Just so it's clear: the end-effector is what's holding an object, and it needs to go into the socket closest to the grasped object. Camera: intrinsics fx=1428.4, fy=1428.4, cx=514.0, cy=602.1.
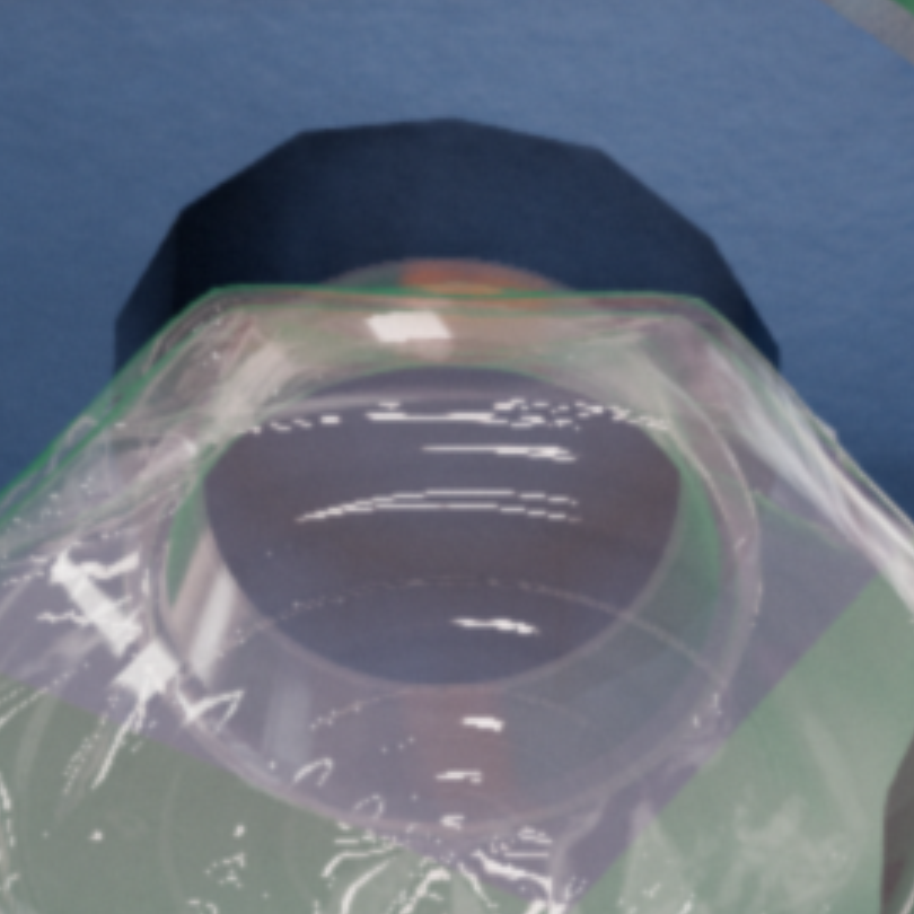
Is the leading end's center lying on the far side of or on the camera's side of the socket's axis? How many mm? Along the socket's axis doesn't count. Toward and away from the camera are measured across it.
0 mm

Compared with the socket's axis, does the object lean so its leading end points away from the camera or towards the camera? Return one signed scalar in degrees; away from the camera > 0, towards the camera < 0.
1

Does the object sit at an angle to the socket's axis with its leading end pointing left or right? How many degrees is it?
3° left

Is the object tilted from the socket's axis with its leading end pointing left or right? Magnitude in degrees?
3° left

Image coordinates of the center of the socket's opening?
[445, 456]

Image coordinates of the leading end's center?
[444, 497]

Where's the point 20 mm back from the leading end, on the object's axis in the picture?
[447, 639]

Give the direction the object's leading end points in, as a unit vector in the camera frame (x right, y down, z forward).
[-0.05, -0.57, 0.82]

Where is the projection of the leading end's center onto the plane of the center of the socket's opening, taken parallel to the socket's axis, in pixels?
[448, 455]

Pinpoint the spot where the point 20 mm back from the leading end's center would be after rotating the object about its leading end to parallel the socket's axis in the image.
[429, 641]

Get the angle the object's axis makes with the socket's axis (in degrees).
4
